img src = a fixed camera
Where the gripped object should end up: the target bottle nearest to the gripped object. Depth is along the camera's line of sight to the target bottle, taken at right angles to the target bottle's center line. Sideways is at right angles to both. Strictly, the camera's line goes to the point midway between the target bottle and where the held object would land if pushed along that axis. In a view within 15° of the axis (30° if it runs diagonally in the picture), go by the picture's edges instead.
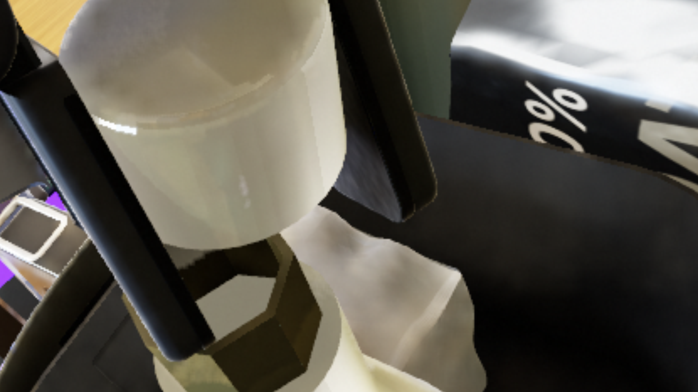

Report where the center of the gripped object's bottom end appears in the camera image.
(224, 151)
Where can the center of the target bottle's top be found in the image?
(205, 274)
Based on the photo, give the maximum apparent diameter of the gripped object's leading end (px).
241
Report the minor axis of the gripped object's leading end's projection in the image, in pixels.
174
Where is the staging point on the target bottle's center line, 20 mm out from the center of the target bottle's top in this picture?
(145, 183)
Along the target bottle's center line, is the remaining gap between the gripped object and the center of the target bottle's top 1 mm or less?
No
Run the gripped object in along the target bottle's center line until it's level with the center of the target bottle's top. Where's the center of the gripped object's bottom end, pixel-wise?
(255, 213)
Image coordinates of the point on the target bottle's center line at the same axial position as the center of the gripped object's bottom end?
(167, 217)
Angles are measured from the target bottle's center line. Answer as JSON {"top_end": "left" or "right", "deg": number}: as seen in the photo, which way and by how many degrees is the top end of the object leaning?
{"top_end": "right", "deg": 6.9}
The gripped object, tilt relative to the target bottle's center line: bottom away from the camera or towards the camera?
Away
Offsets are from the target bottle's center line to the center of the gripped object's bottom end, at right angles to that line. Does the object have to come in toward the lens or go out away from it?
in
